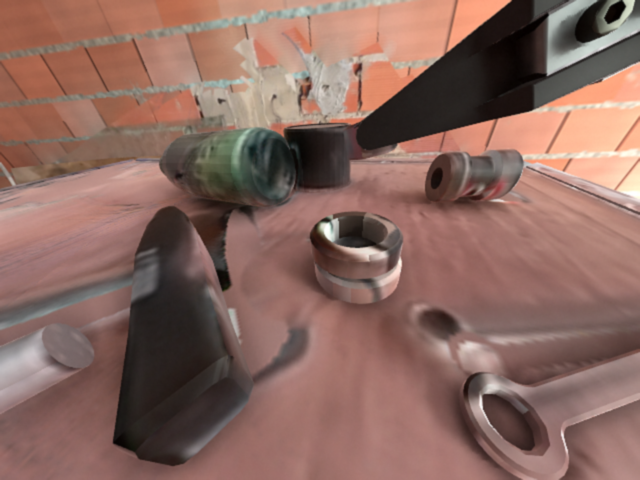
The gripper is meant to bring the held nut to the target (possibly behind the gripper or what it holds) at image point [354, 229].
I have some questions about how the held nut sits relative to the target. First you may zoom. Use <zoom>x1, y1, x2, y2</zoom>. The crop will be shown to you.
<zoom>310, 80, 480, 250</zoom>
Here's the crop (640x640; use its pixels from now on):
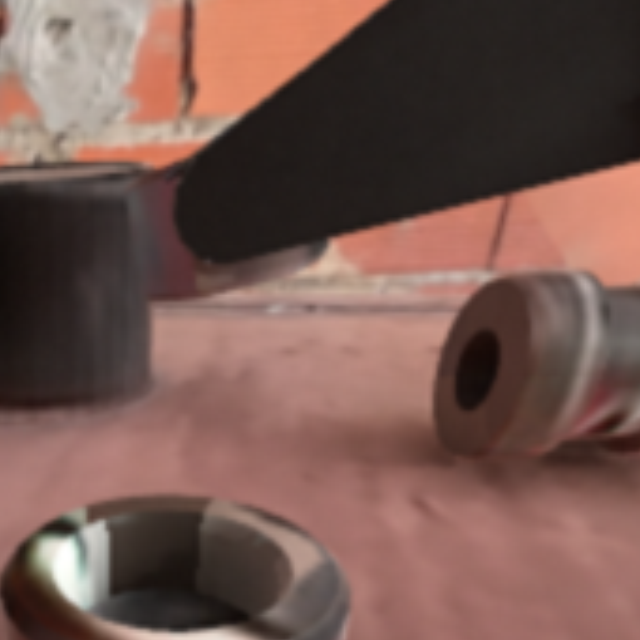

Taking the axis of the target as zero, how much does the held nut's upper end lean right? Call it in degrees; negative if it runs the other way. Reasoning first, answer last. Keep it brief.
Bottom at x=235, y=281
10 mm back along its center line: x=219, y=152
If it were straight, that would be at x=246, y=147
The difference has a component of 27.2 px left
At about 12.78 px/mm, that's 27.2 / 12.78 = 2.1 mm
Its upper end leans asin(2.1 / 10) = 12° that way, so its bottom points right
So: -12

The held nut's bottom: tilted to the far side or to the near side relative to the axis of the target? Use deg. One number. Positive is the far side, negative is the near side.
-6
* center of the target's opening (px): x=169, y=563
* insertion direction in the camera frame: [0.06, 0.83, 0.56]
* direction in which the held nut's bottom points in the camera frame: [0.25, 0.87, 0.42]
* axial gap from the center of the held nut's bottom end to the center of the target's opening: 28.9 mm
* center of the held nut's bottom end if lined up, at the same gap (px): x=181, y=283
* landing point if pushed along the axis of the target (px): x=212, y=564
